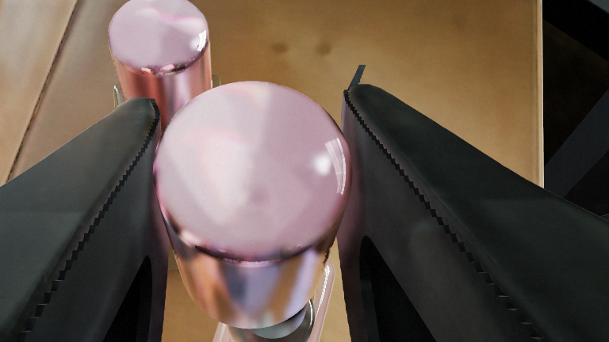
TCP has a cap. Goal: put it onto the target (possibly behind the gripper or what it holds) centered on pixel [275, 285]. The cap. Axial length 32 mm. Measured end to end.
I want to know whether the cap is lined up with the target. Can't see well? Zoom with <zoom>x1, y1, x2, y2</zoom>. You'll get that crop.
<zoom>20, 12, 350, 342</zoom>
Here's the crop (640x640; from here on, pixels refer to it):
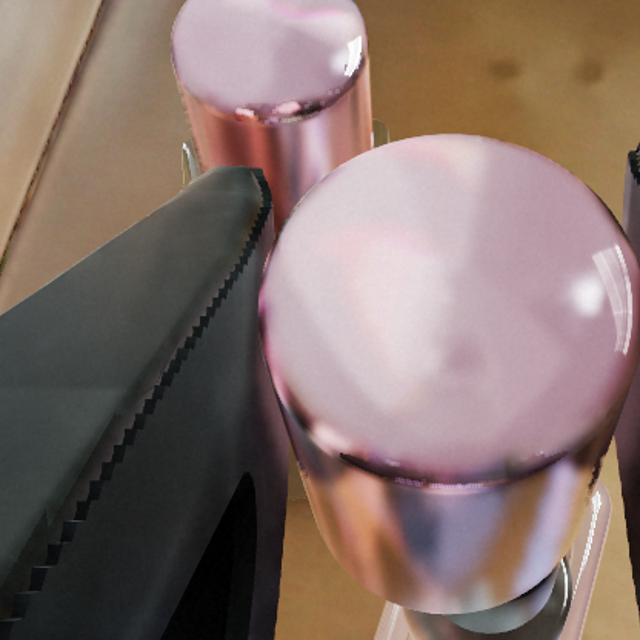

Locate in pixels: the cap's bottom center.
(450, 475)

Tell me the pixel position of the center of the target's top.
(495, 531)

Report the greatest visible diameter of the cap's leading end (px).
279

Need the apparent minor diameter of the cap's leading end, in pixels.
267

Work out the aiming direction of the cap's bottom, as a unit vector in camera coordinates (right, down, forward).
[-0.07, 0.41, 0.91]

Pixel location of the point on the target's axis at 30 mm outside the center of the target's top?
(518, 376)

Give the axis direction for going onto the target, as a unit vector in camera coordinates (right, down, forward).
[-0.08, 0.46, 0.88]

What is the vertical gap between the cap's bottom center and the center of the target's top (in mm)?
17.9

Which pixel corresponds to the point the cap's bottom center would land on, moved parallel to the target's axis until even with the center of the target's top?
(446, 554)

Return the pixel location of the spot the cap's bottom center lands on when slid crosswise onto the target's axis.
(507, 449)

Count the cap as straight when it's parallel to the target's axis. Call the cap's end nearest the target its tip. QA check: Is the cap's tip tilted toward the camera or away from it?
The tip is tilted 4° away from the camera.

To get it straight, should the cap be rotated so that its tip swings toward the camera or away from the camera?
Toward the camera

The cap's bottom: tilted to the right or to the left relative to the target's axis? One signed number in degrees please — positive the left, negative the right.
0

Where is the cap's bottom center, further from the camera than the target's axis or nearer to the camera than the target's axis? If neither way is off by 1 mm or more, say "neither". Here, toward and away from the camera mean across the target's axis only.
nearer

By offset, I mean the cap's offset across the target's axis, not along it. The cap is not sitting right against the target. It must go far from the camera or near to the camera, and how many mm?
Far from the camera, by 2.3 mm.
